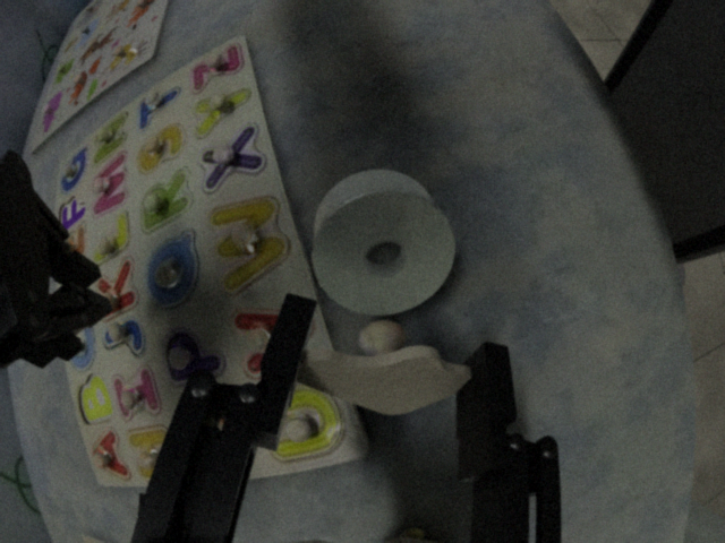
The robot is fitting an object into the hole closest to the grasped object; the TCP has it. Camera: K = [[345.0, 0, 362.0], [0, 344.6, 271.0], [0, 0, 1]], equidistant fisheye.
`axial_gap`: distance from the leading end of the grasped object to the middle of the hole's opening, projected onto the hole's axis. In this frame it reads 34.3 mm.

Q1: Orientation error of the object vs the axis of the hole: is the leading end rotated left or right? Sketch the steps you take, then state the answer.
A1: Leading end at x=380, y=327
10 mm back along its center line: x=385, y=360
If it were straight, that would be at x=385, y=354
The difference has a component of 1.9 px left
At about 4.03 px/mm, that's 1.9 / 4.03 = 0.5 mm
Its back end leans asin(0.5 / 10) = 3° that way, so its leading end points right
Final answer: Right
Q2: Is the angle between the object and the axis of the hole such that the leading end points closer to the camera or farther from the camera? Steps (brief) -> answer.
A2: Leading end at x=380, y=327
10 mm back along its center line: x=385, y=360
If it were straight, that would be at x=385, y=354
The difference has a component of 5.9 px farther from the camera
At about 2.69 px/mm, that's 5.9 / 2.69 = 2.2 mm
Its back end leans asin(2.2 / 10) = 13° that way, so its leading end points closer to the camera
Final answer: Closer
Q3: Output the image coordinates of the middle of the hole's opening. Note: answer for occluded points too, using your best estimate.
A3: x=385, y=259
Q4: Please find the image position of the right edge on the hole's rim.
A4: x=406, y=255
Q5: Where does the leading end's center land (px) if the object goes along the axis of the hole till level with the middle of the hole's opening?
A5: x=368, y=262
